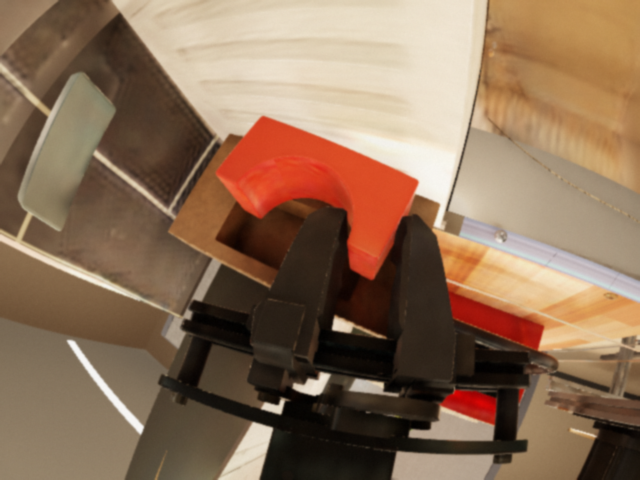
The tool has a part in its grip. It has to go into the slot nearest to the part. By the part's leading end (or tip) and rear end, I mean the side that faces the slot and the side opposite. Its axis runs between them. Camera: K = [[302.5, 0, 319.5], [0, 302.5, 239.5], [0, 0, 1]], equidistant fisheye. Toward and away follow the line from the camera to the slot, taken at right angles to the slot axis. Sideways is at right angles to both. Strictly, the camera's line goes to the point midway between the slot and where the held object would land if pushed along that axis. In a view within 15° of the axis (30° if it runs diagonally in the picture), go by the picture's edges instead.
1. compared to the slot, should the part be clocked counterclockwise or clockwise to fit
counterclockwise
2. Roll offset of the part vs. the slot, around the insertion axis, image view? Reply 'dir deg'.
cw 6
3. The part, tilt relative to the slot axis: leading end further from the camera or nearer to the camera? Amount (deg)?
0 degrees
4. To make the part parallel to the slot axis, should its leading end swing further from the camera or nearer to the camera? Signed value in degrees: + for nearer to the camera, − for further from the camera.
0
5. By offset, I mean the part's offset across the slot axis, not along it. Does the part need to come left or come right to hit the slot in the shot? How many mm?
Left, 14.5 mm
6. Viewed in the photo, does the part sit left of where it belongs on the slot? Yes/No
No
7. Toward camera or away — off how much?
3.6 mm away from the camera.
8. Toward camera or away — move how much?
3.6 mm toward the camera.
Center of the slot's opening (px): (292, 236)
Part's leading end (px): (321, 213)
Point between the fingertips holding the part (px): (374, 230)
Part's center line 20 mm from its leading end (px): (314, 189)
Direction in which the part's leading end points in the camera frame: [0.12, 0.33, 0.94]
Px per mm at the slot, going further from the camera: 2.3
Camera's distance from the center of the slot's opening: 12.0 cm
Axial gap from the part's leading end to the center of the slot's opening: 1.4 mm
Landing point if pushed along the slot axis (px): (322, 214)
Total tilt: 0 degrees
